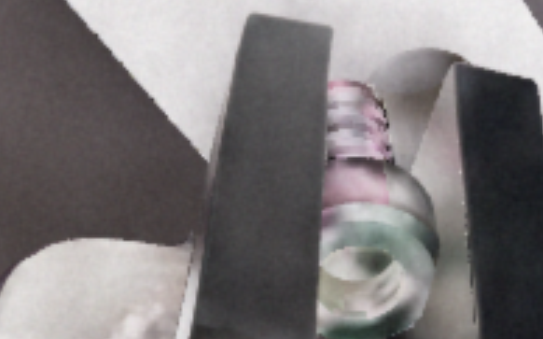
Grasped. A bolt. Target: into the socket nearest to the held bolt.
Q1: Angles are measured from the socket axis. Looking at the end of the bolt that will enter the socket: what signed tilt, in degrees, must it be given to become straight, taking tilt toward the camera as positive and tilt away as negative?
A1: 3°

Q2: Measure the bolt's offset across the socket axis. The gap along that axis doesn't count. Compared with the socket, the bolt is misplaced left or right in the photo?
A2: Left

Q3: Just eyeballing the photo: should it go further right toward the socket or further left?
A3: It should go further right.
